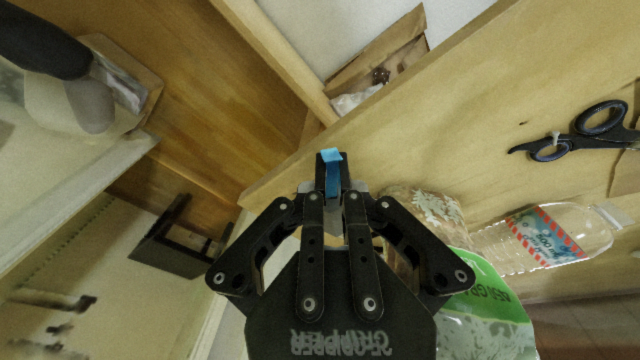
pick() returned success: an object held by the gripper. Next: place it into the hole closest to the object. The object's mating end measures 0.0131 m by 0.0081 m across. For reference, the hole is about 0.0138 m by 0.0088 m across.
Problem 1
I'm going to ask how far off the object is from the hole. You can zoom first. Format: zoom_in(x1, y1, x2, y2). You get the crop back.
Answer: zoom_in(270, 120, 370, 220)
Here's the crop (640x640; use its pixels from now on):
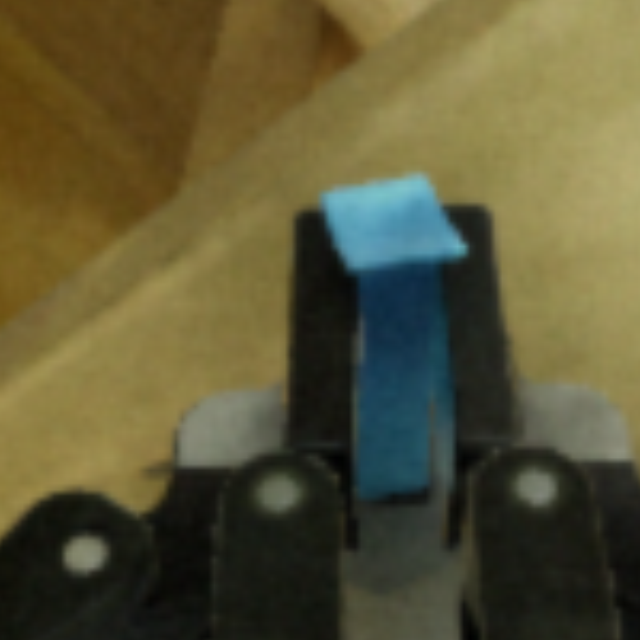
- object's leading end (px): (378, 475)
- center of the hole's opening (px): (386, 486)
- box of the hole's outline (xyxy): [341, 460, 431, 511]
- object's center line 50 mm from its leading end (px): (381, 244)
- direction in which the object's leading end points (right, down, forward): [0.03, 0.61, 0.79]
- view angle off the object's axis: 34 deg
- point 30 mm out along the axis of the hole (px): (350, 342)
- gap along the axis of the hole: 3 mm
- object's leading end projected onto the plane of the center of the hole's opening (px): (382, 489)
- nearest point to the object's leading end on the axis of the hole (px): (383, 471)
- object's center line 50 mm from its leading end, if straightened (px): (309, 209)
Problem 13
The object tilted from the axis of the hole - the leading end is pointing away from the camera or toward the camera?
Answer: away
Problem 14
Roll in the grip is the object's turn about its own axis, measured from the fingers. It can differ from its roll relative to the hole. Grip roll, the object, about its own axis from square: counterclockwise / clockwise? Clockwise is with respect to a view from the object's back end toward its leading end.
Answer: counterclockwise
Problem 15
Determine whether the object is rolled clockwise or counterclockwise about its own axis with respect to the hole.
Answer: counterclockwise
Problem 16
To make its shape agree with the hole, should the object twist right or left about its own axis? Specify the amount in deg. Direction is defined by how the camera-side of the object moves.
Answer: left, 14 deg
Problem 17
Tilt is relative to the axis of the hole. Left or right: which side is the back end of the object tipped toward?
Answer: Right
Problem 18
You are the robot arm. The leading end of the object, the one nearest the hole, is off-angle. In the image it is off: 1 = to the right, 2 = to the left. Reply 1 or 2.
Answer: 2
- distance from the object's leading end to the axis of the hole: 1 mm
